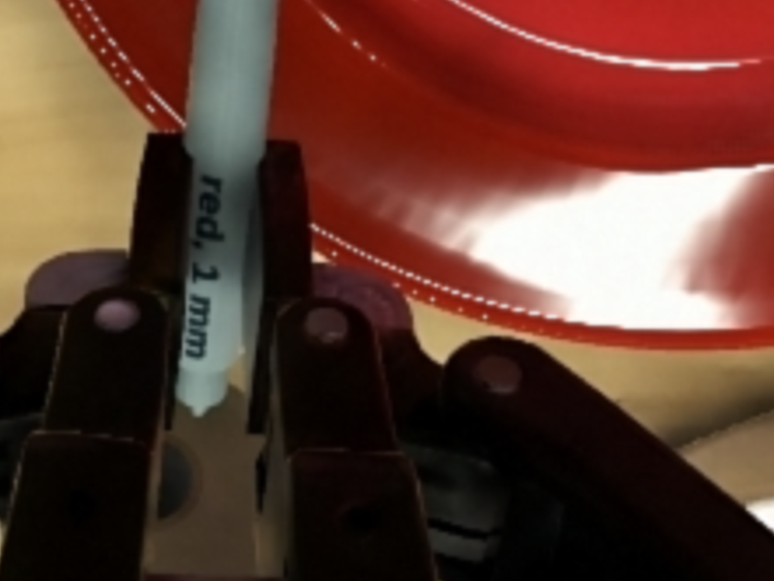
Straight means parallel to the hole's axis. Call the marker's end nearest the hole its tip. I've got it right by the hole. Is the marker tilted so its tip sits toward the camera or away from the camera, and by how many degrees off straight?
Tip toward the camera, 2°
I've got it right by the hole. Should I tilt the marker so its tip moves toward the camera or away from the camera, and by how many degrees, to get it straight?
Tip away from the camera, 2°
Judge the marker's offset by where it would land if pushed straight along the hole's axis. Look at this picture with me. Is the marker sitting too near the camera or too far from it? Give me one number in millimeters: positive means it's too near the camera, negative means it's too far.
-3.5 mm
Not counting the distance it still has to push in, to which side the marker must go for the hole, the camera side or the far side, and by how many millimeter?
To the camera side, 3.5 mm.
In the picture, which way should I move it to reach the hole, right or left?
left
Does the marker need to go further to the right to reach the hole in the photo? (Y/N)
N
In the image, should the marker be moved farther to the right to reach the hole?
No
